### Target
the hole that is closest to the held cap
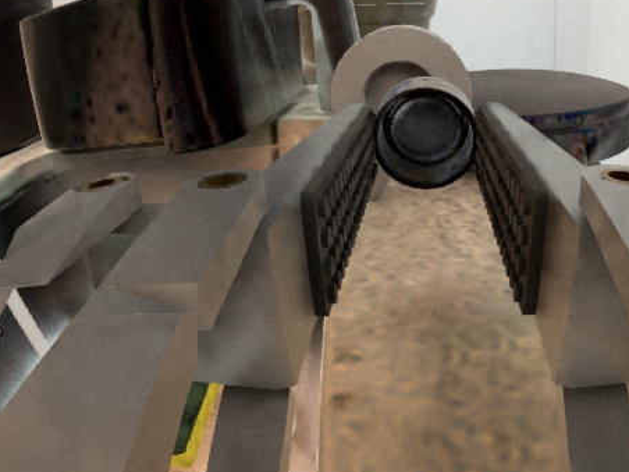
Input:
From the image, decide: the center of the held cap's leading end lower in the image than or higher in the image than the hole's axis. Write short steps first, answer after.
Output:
Leading end at [425, 123], hole at [400, 98]
Gap along the axis ≈ 48.8 mm
Pushed straight in, it lands at [425, 91]
Its miss has a component of 6.8 px toward the top of the picture
Scale that way ≈ 2.45 px/mm
Offset = 6.8 / 2.45 = 2.8 mm
So: higher
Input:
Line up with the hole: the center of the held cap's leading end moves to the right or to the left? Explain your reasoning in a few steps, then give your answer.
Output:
Leading end at [425, 123], hole at [400, 98]
Gap along the axis ≈ 48.8 mm
Pushed straight in, it lands at [425, 91]
Its miss has a component of 24.7 px to the right
Scale that way ≈ 2.52 px/mm
Offset = 24.7 / 2.52 = 9.8 mm
So: left
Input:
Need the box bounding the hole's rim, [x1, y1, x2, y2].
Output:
[362, 60, 439, 134]
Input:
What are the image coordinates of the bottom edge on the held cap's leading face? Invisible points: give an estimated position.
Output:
[425, 168]
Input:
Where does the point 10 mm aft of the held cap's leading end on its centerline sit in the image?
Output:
[425, 135]
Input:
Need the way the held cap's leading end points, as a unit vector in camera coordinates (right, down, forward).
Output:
[0.01, -0.48, 0.88]
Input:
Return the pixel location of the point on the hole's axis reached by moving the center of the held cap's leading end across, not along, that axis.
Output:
[392, 132]
